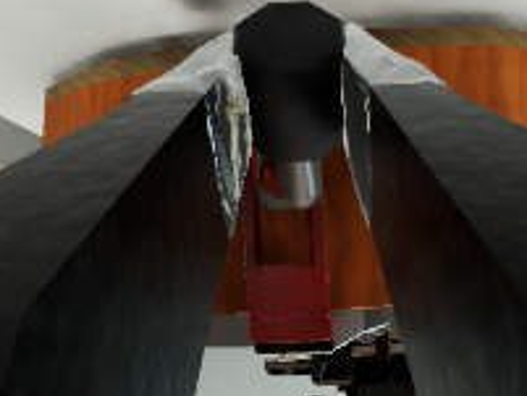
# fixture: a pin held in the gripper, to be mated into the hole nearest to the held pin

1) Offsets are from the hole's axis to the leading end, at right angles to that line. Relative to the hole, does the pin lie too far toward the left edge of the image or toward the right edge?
It lies too far toward the right edge.
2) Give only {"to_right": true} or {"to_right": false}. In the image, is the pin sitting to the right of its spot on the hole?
{"to_right": true}
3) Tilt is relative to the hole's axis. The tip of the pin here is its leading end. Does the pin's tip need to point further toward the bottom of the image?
No
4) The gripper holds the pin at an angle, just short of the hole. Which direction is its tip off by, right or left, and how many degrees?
Left, 5 degrees
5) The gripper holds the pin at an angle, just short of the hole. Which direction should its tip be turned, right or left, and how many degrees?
Right, 5 degrees
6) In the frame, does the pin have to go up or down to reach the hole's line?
It has to go down in the frame.
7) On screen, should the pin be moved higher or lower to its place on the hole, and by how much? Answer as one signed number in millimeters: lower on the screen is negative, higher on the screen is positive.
-1 mm
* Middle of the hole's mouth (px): (282,205)
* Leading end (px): (302,197)
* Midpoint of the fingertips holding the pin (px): (292,44)
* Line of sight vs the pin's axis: 35°
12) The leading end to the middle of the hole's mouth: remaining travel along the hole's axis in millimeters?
Unclear from nearly end-on: about 0 to 15 mm. A side view would help.
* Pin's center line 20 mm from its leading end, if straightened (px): (282,183)
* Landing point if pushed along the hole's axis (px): (305,200)
